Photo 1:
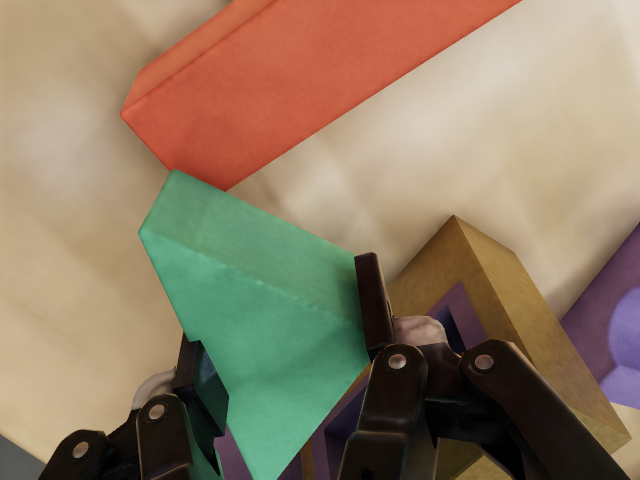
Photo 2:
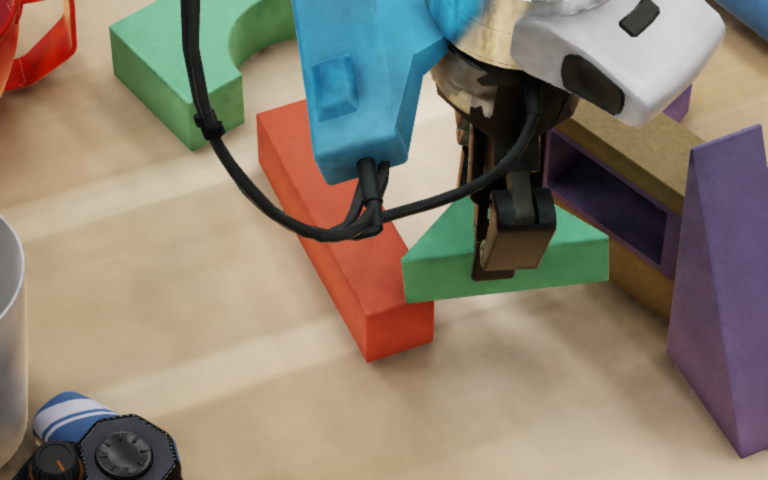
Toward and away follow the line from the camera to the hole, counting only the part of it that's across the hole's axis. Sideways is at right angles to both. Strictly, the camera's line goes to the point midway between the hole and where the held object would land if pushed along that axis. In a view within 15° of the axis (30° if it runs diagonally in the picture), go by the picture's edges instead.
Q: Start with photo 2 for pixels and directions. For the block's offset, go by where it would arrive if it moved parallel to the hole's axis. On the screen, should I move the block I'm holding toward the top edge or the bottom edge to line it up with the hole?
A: bottom
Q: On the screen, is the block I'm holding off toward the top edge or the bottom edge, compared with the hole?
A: top
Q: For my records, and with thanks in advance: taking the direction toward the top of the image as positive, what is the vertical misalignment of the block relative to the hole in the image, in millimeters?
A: +9 mm
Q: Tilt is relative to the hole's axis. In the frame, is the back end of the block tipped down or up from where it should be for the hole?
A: down
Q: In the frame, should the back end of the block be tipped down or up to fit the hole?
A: up
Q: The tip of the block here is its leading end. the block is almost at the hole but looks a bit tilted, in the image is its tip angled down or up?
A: its tip is angled up.
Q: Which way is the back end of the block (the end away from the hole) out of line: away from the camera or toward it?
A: Away from the camera
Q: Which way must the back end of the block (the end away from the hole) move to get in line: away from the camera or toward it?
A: Toward it
